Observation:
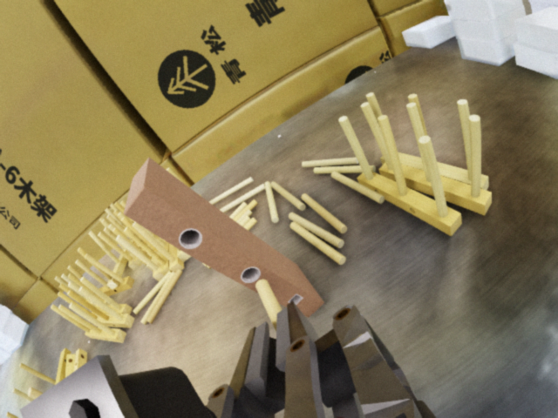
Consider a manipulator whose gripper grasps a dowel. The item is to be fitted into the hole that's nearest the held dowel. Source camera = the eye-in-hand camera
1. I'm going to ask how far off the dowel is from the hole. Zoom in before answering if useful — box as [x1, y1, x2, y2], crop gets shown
[220, 240, 320, 340]
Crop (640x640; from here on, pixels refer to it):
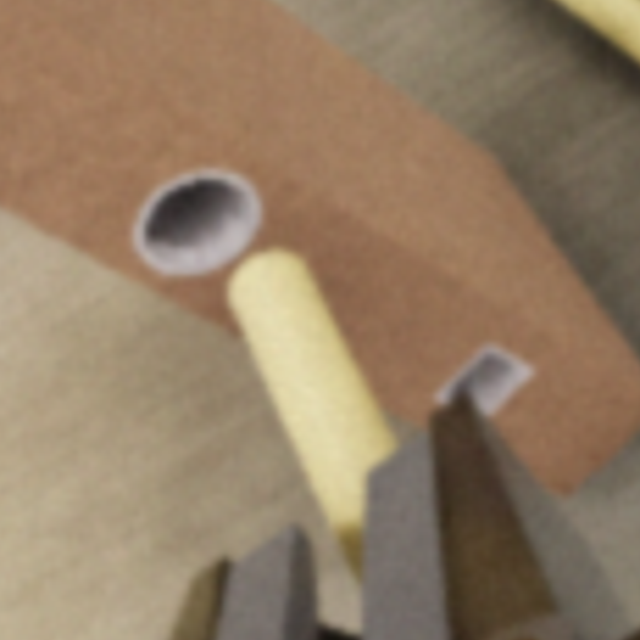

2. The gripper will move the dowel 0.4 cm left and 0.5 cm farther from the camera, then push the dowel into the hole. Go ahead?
Not yet. That move goes the wrong way. Move the dowel 0.4 cm left and 0.5 cm closer to the camera. Then push it straight in.
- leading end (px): [267, 280]
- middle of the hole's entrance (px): [198, 224]
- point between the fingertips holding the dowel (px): [393, 581]
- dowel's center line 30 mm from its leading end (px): [357, 471]
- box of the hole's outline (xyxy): [144, 179, 251, 267]
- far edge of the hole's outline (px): [216, 260]
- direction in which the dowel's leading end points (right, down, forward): [-0.35, -0.43, 0.83]
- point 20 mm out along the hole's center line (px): [254, 341]
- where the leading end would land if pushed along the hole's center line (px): [245, 238]
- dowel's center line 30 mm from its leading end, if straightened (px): [365, 468]
